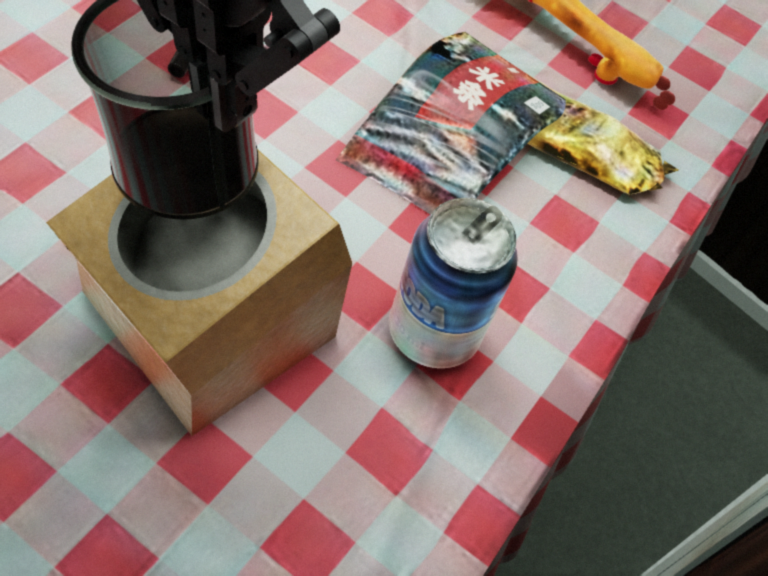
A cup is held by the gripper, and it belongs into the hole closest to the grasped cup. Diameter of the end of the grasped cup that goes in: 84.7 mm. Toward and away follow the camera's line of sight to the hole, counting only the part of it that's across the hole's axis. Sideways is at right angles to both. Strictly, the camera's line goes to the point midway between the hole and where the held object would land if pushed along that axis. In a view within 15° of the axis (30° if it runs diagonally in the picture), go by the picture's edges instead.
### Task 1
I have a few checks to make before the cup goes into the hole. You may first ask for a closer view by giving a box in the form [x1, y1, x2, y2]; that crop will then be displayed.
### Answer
[40, 0, 420, 380]
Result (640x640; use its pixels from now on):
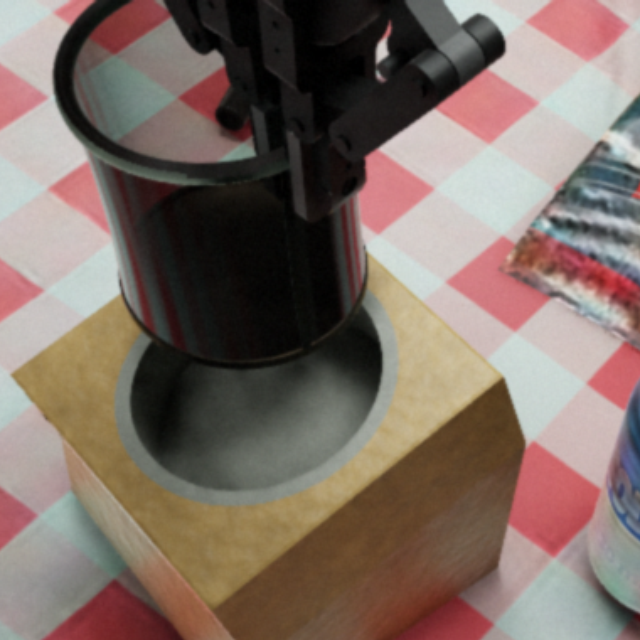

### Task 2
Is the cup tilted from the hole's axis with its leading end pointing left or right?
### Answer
left

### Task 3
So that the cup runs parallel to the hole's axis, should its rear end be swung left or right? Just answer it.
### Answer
left

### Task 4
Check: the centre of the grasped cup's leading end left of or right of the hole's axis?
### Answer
right

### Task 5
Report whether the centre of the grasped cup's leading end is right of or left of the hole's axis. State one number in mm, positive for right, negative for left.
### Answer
+14

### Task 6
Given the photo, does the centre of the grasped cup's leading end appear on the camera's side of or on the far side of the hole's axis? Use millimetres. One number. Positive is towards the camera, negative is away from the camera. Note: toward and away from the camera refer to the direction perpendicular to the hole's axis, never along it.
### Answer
-31

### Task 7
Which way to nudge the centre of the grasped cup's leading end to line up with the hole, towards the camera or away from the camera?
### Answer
towards

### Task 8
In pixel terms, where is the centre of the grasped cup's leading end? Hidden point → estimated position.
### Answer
(245, 272)

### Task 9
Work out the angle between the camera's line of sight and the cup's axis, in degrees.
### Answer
40.2°

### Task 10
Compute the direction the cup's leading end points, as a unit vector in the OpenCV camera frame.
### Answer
[-0.07, 0.53, 0.84]

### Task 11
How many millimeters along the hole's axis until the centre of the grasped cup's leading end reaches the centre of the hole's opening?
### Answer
15 mm

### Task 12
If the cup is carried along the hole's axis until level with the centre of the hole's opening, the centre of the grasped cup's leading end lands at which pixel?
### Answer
(260, 298)

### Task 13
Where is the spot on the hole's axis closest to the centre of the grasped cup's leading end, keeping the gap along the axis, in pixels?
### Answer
(241, 352)
